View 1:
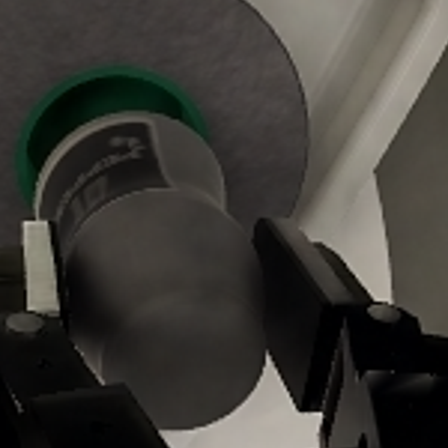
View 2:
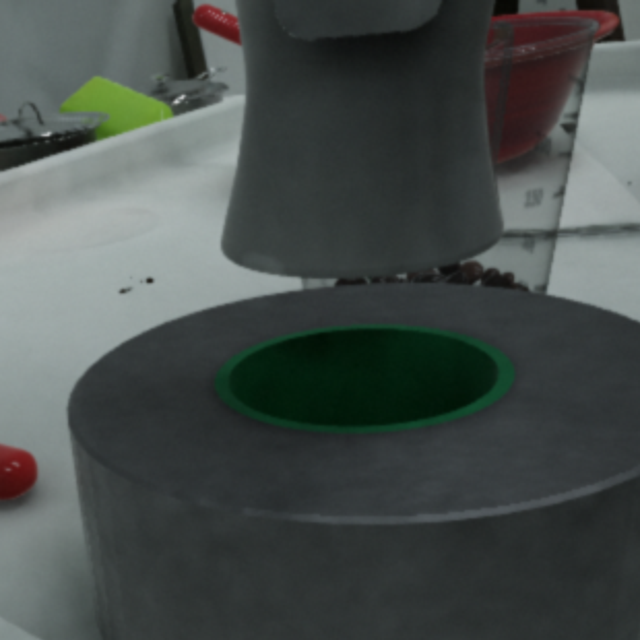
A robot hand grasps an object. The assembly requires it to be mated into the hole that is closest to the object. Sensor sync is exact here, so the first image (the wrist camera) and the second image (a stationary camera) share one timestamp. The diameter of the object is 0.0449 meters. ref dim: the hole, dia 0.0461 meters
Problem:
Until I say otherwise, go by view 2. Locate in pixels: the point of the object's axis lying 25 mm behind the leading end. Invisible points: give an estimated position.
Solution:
(360, 82)
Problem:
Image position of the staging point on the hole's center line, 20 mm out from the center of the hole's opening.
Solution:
(358, 264)
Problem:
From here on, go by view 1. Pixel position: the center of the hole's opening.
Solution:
(114, 161)
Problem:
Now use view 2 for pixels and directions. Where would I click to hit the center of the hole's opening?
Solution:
(357, 372)
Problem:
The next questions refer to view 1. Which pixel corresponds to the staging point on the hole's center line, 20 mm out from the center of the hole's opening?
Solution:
(124, 192)
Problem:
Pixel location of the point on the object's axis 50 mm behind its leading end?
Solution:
(168, 311)
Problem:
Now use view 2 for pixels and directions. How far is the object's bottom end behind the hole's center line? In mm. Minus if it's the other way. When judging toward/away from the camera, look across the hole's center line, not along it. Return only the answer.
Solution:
-0.7
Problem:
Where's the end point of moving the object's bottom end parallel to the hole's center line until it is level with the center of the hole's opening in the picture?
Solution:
(355, 374)
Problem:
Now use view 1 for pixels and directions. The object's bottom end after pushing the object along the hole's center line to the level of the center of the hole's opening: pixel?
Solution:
(117, 162)
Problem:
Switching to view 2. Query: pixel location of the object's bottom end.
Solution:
(355, 239)
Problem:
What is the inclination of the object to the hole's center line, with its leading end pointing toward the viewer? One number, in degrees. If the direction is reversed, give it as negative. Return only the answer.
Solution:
0
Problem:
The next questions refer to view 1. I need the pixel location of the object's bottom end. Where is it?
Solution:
(130, 202)
